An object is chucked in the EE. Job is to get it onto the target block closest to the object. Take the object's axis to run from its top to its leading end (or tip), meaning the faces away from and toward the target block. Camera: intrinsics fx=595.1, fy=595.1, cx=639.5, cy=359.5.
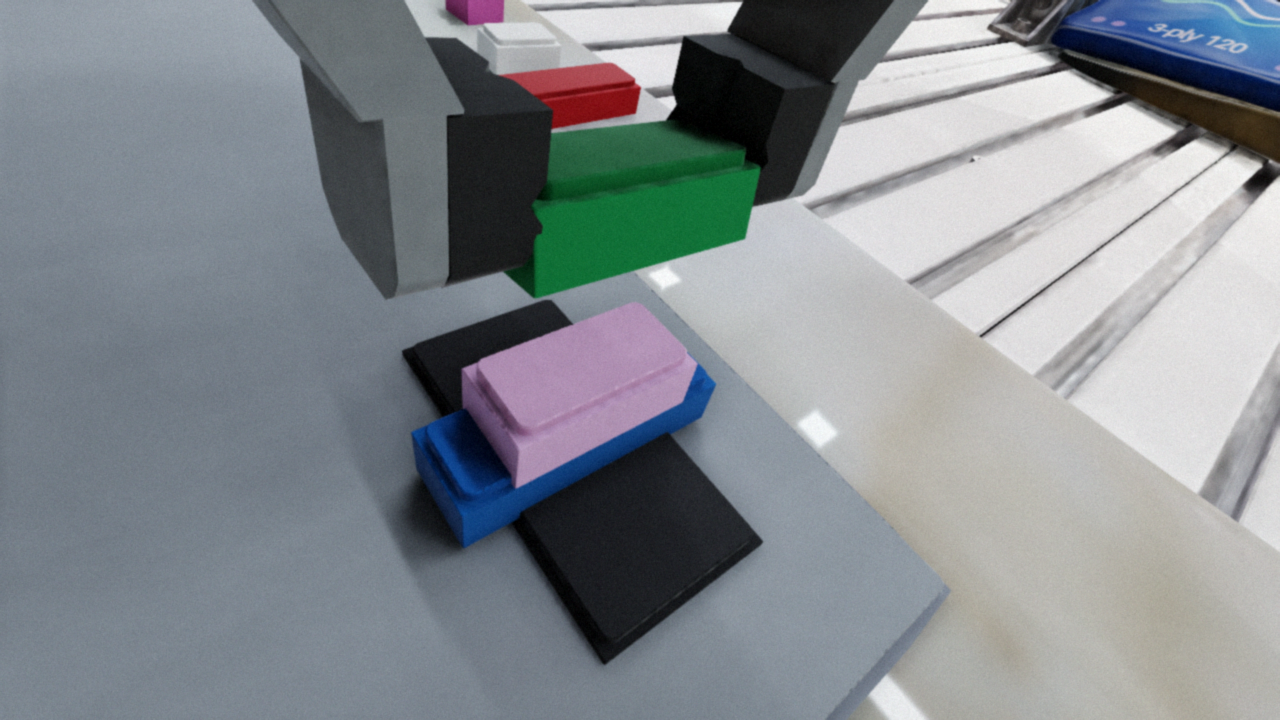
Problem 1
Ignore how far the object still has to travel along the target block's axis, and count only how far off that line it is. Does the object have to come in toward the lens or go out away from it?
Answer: in
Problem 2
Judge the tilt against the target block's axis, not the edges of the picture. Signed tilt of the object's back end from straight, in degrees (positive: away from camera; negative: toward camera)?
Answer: +10.5°
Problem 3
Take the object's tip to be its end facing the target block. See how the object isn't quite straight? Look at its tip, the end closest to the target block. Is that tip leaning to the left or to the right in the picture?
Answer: Right
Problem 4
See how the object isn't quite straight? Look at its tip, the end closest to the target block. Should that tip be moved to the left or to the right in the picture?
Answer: Left
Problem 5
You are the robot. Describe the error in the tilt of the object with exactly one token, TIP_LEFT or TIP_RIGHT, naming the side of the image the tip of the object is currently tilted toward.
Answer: TIP_RIGHT
